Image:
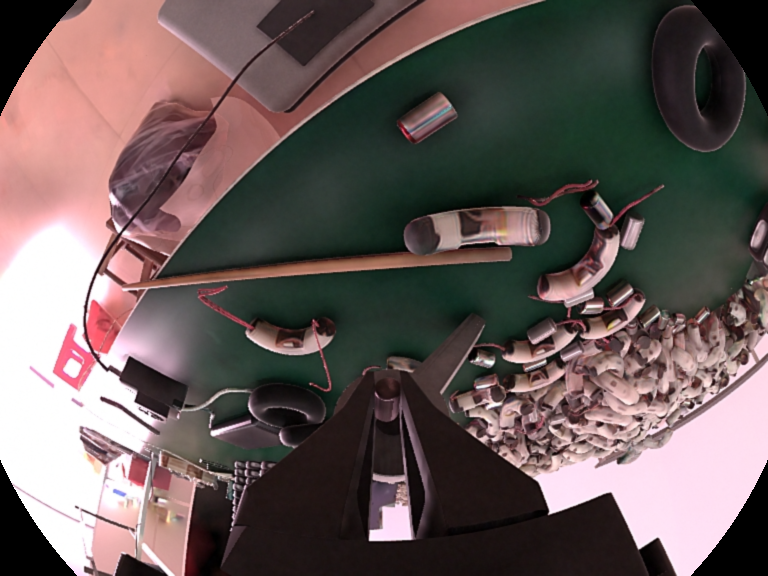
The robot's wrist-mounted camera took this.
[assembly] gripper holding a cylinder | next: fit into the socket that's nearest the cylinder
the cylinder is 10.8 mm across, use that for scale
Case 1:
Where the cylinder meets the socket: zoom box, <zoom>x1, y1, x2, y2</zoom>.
<zoom>340, 360, 440, 460</zoom>
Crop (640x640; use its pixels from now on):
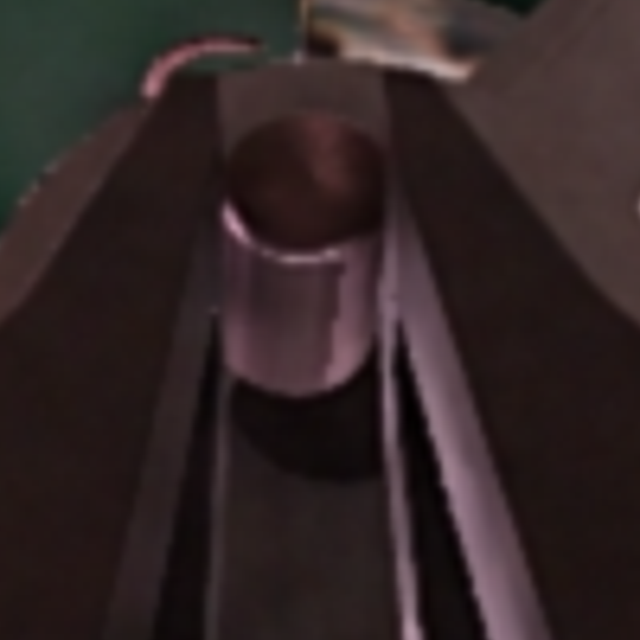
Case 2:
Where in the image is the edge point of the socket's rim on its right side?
(450, 396)
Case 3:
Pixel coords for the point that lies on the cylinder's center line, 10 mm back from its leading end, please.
(302, 252)
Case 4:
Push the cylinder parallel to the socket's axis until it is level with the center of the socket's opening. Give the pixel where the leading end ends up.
(291, 345)
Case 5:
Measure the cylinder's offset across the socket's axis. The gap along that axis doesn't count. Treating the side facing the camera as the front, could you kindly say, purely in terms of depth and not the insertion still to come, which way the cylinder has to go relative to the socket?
Toward the front
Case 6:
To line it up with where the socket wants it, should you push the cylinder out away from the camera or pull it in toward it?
Pull in
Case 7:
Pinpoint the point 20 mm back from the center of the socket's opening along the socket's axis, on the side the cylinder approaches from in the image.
(361, 269)
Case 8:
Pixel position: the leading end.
(293, 329)
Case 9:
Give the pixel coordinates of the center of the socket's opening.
(337, 378)
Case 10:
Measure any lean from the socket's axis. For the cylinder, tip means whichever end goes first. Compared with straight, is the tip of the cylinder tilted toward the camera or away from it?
The tip is tilted 9.1° toward the camera.
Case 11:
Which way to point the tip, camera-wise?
Away from the camera.
